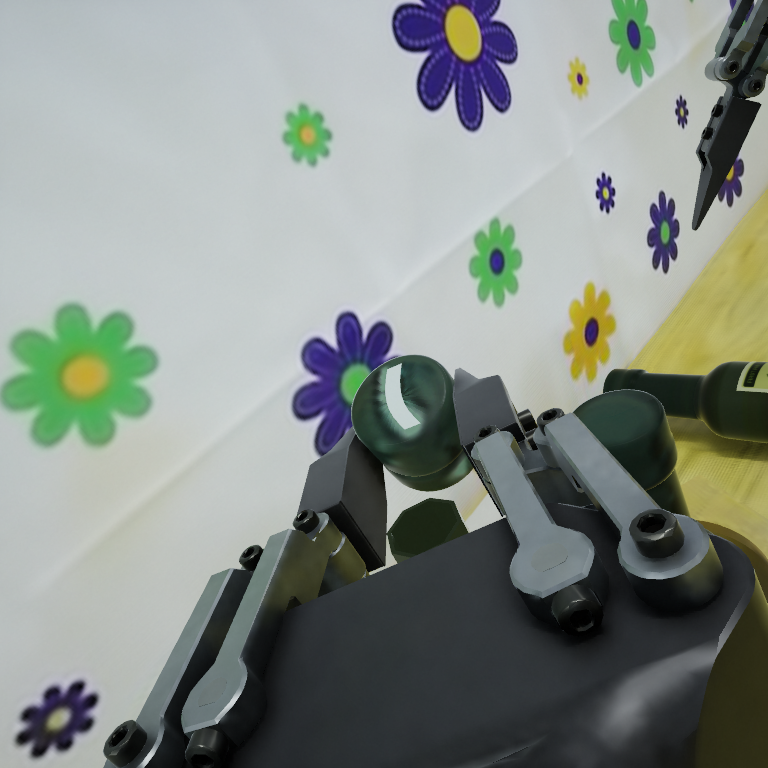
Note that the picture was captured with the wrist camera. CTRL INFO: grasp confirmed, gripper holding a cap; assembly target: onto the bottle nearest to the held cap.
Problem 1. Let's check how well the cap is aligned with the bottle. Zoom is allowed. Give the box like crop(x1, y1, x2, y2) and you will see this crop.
crop(260, 330, 620, 690)
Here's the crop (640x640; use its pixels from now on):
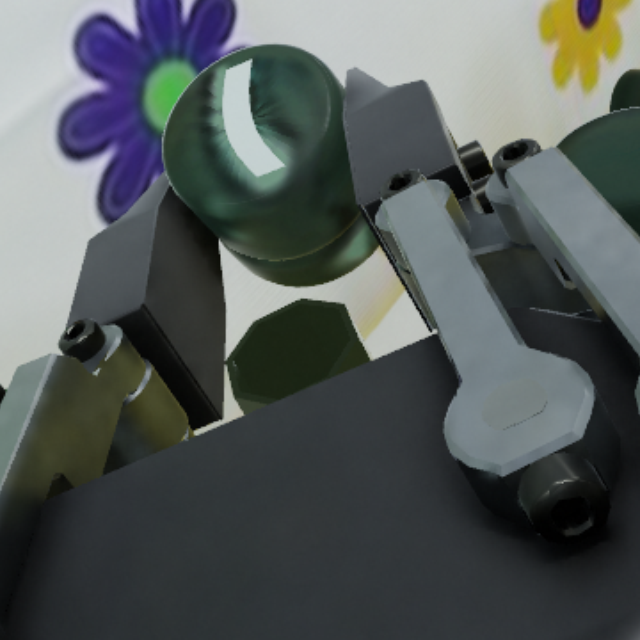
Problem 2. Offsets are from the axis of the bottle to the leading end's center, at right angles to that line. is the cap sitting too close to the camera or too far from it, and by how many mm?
too far from the camera, 0.8 mm
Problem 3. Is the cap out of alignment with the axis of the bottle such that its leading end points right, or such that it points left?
Right
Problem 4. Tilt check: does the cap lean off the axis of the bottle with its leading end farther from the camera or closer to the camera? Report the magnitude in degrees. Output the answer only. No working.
Farther, 22 degrees
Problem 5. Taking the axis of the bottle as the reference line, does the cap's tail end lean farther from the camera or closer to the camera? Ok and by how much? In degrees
Closer, 22 degrees
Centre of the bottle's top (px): (289, 349)
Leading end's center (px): (315, 206)
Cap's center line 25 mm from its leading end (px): (254, 132)
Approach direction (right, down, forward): [0.43, 0.80, 0.42]
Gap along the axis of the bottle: 23.4 mm
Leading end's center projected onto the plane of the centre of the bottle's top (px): (366, 304)
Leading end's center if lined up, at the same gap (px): (234, 253)
